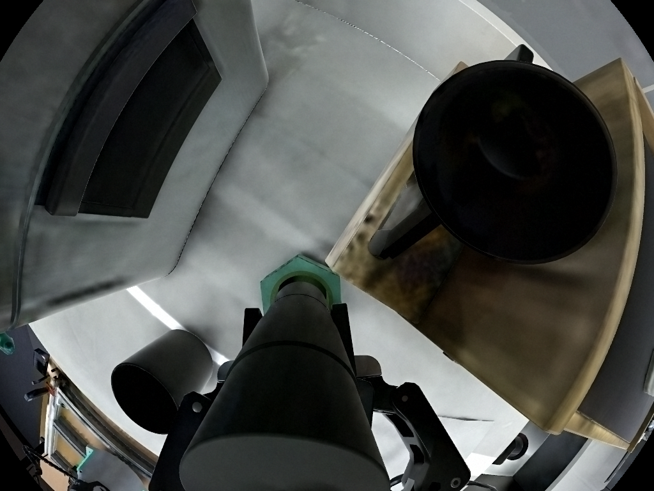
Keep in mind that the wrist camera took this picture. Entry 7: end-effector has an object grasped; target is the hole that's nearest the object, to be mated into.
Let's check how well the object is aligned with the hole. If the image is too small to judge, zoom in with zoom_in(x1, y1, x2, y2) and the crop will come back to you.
zoom_in(190, 180, 420, 410)
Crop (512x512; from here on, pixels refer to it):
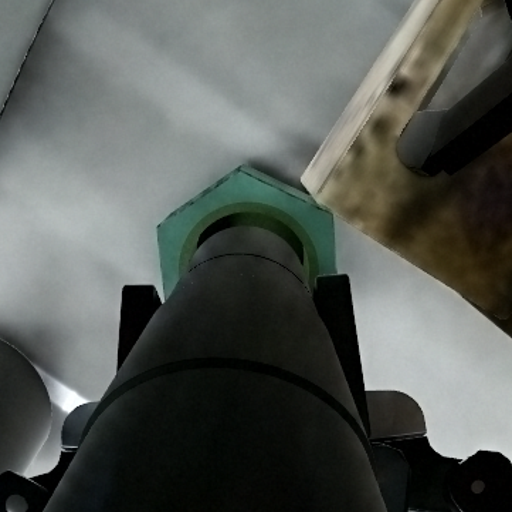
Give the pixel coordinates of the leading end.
(245, 283)
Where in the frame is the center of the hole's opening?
(248, 271)
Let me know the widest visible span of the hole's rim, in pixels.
121 px
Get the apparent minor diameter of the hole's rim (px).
116 px
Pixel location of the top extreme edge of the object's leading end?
(244, 225)
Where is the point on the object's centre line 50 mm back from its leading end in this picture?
(240, 335)
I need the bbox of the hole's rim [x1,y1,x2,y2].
[188, 211, 309, 328]
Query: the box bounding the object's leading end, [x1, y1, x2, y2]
[187, 225, 304, 339]
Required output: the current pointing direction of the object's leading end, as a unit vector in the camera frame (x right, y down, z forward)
[-0.08, 0.00, 1.00]
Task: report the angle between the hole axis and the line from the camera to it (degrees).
14 degrees
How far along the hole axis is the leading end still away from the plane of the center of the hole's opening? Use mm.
Unclear when looking along the axis: probably 0 to 16 mm. A look from the side would settle it.
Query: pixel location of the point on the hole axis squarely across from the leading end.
(247, 281)
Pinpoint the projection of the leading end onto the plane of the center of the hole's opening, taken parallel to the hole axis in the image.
(246, 274)
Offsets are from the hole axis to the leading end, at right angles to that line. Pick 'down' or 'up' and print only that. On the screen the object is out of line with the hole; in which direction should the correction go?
up
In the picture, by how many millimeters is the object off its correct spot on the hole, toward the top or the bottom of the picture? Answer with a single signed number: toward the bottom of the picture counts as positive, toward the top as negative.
+0.9 mm
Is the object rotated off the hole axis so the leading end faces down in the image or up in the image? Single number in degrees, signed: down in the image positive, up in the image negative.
2
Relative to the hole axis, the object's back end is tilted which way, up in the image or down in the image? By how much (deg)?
Up, 2 degrees
